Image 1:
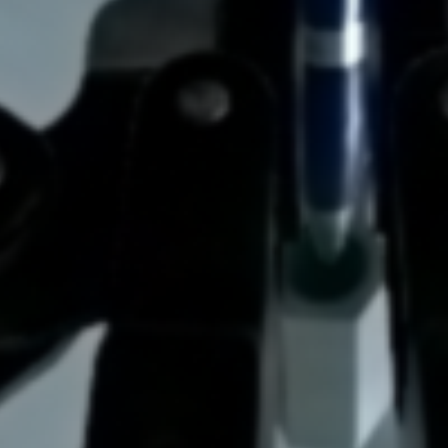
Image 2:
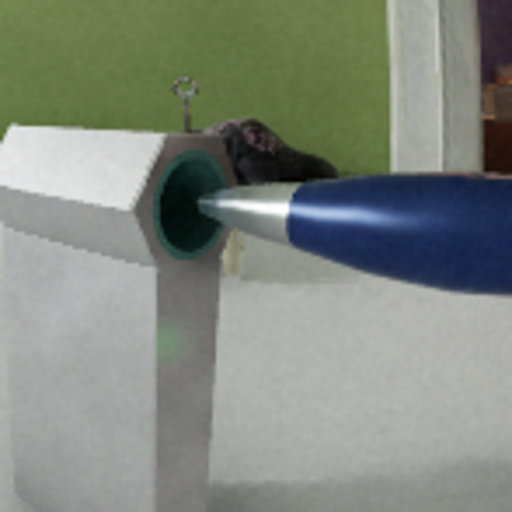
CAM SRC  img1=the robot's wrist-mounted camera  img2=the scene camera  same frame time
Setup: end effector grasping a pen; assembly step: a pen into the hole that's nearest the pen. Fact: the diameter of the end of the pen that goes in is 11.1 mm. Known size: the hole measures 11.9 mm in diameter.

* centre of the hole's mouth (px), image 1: (324, 262)
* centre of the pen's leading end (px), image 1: (329, 255)
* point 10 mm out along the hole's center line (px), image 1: (323, 220)
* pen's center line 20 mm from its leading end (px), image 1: (328, 165)
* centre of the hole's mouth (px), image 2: (192, 205)
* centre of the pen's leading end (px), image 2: (204, 203)
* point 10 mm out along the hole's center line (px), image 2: (255, 214)
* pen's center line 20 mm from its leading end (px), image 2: (345, 220)
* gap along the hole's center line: 2.6 mm
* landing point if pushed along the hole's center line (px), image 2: (189, 201)
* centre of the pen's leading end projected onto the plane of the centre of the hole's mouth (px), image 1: (329, 266)

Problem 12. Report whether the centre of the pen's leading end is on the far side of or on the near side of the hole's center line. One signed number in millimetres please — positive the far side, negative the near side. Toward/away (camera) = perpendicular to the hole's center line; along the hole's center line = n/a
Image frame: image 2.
-0.8

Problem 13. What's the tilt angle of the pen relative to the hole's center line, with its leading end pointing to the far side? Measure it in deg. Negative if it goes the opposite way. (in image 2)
0
